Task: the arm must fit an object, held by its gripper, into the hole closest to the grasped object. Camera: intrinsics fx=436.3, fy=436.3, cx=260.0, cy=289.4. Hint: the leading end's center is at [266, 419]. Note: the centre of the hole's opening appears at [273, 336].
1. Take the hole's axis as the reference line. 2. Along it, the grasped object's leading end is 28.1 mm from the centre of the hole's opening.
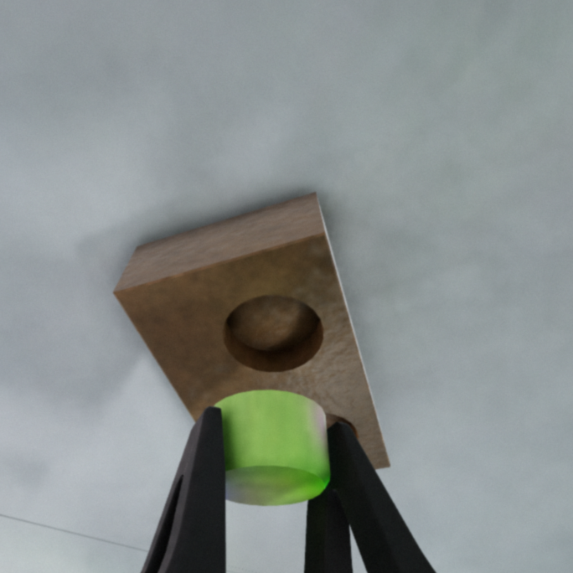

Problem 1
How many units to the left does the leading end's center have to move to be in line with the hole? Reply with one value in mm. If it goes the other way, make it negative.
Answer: -1.8

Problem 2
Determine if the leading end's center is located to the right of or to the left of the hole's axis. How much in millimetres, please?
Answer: 1.8 mm left

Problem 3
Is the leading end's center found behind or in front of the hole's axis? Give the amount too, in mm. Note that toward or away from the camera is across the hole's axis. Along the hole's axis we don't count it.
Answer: 4.6 mm behind

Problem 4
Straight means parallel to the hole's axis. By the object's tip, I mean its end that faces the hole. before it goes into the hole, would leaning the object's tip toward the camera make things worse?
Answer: yes

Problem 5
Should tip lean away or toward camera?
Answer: away

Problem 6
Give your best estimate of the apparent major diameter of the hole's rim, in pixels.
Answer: 101

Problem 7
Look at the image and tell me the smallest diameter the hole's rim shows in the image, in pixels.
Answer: 77

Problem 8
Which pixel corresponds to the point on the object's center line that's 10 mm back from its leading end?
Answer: [266, 457]

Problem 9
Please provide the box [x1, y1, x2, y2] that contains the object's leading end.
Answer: [208, 389, 325, 444]

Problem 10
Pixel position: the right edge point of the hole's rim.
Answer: [323, 336]

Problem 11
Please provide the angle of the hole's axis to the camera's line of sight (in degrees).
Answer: 40

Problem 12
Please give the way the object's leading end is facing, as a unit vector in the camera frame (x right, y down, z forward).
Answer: [0.01, -0.73, 0.68]

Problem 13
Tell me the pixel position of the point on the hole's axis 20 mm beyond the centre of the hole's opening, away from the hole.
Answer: [273, 384]

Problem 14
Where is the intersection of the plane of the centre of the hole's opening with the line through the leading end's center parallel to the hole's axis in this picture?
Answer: [267, 347]
